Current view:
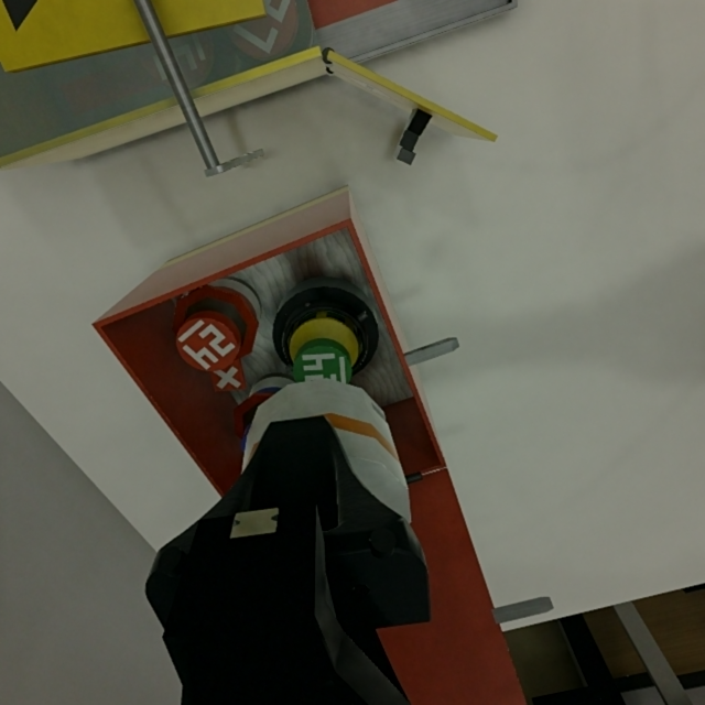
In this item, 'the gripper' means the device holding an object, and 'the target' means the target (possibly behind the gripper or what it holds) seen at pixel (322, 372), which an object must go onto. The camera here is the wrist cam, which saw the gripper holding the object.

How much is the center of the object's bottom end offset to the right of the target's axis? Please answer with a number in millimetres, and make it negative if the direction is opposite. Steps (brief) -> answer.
Leading end at (318, 437), target at (322, 372)
Gap along the axis ≈ 51.8 mm
Pushed straight on, it lands at (322, 378)
Its miss has a component of 1.0 px to the right
Scale that way ≈ 1.79 px/mm
Offset = 1.0 / 1.79 = 0.6 mm
=> +0.6
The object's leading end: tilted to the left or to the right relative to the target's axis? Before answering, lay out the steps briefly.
Leading end at (318, 437)
10 mm back along its center line: (320, 452)
If it were straight, that would be at (317, 452)
The difference has a component of 2.2 px to the right
At about 2.29 px/mm, that's 2.2 / 2.29 = 1.0 mm
Its tail end leans asin(1.0 / 10) = 6° that way, so its leading end points to the left
=> Left
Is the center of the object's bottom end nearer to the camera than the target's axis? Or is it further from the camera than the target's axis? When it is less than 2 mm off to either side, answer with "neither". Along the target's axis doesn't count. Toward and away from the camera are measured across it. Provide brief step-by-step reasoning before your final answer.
Leading end at (318, 437), target at (322, 372)
Gap along the axis ≈ 51.8 mm
Pushed straight on, it lands at (322, 378)
Its miss has a component of 6.2 px further from the camera
Scale that way ≈ 1.53 px/mm
Offset = 6.2 / 1.53 = 4.1 mm
=> Further
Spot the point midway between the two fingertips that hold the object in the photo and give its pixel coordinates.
(320, 497)
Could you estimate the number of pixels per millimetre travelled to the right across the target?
1.8
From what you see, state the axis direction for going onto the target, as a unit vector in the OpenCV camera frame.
[-0.02, -0.47, 0.88]
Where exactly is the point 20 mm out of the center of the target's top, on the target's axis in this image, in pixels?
(320, 392)
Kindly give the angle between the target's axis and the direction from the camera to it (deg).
31°
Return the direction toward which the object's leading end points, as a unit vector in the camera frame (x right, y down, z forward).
[-0.12, -0.46, 0.88]
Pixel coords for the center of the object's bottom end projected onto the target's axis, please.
(318, 430)
